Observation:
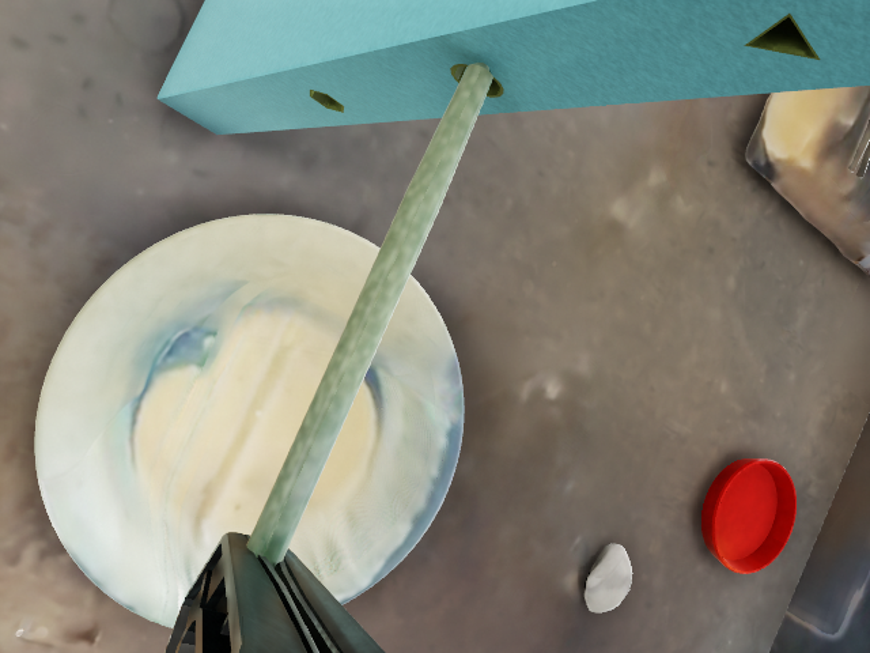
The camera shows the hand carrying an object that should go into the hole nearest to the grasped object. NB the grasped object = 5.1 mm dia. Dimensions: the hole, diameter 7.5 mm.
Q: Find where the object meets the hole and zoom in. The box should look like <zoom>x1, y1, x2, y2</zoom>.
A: <zoom>360, 20, 620, 280</zoom>
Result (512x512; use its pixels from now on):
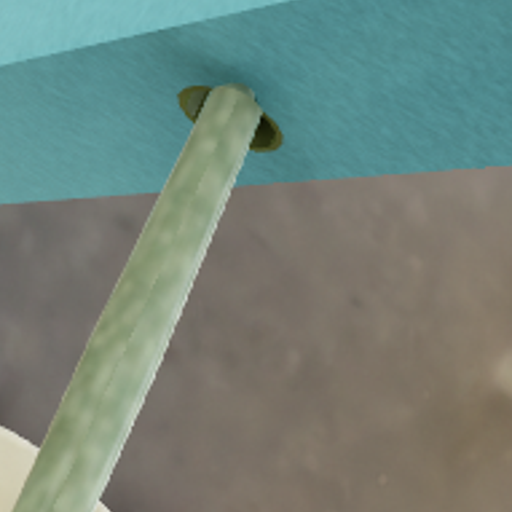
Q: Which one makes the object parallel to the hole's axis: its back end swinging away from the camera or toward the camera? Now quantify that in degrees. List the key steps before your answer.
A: If it were straight, the object would be seen about 66° from end-on
It's seen about 66° from end-on
Its back end leans 66 - 66 = 0°
Answer: 0°
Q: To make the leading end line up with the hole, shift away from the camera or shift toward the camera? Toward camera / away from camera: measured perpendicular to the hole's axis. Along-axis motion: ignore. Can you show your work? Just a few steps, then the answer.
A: Leading end at (242, 90), hole at (230, 119)
Gap along the axis ≈ 0.3 mm
Pushed straight in, it lands at (243, 87)
Its miss has a component of 35.0 px toward the camera
Scale that way ≈ 5.84 px/mm
Offset = 35.0 / 5.84 = 6.0 mm
Answer: away
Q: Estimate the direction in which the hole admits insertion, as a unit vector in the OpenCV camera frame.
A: [0.40, -0.91, 0.09]
